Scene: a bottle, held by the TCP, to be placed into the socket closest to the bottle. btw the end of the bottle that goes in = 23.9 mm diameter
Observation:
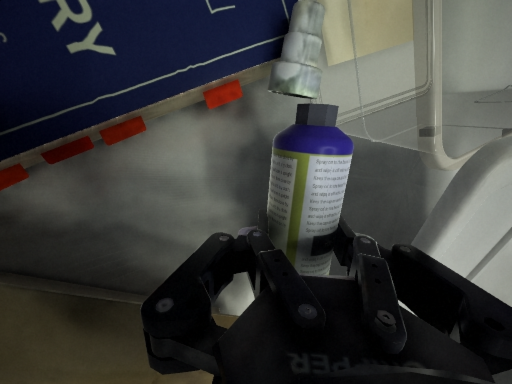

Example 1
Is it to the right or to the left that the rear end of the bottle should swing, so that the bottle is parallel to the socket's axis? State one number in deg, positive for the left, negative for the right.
6.0
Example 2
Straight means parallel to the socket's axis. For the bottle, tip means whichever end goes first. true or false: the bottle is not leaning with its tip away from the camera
false
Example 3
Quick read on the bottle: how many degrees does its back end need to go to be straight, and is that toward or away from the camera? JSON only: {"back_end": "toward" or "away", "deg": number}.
{"back_end": "away", "deg": 3.6}
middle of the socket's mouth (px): (291, 94)
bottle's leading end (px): (317, 105)
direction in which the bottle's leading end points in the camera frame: [0.06, -0.95, -0.31]
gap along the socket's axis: 3.7 mm
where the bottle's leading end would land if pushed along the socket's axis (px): (318, 99)
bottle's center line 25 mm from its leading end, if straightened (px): (307, 145)
